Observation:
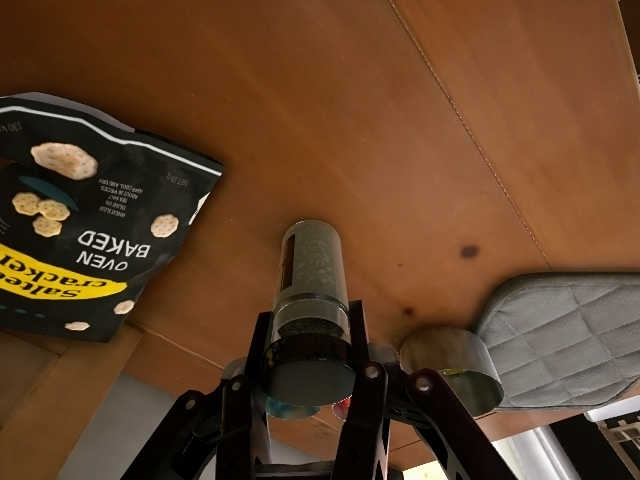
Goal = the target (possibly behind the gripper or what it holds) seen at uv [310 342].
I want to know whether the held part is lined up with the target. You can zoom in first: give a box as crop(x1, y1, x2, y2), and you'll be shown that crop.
crop(240, 270, 410, 440)
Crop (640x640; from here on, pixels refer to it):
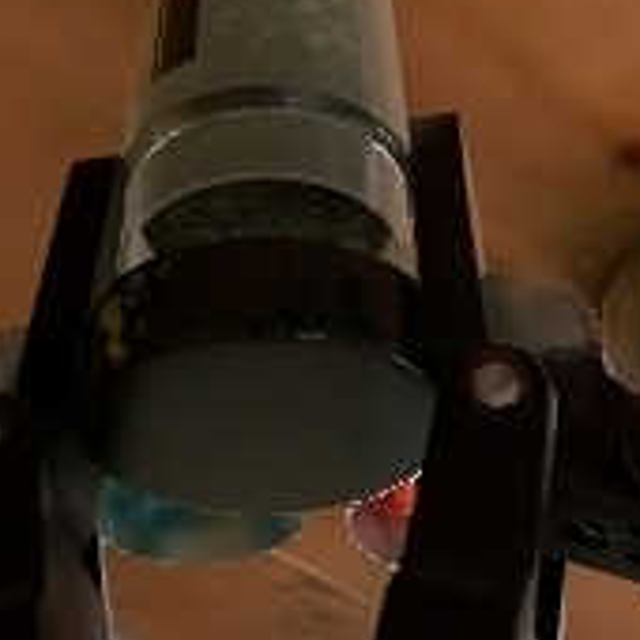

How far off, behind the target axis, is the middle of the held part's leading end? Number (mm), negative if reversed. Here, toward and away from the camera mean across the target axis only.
-3

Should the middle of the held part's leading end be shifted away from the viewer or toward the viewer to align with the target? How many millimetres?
away, 3 mm

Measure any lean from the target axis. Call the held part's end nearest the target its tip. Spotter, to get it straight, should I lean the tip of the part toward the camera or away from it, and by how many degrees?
Away from the camera, 4°

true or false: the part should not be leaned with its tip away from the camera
false

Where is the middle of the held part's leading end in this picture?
[265, 337]

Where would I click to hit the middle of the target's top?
[266, 272]

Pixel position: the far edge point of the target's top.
[265, 359]

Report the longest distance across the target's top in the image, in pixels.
295 px

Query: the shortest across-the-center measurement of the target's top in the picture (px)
185 px

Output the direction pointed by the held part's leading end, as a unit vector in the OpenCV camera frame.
[-0.02, -0.63, 0.78]

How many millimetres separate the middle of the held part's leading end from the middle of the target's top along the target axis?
12 mm

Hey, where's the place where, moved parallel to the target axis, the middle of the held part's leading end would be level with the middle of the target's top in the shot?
[266, 259]
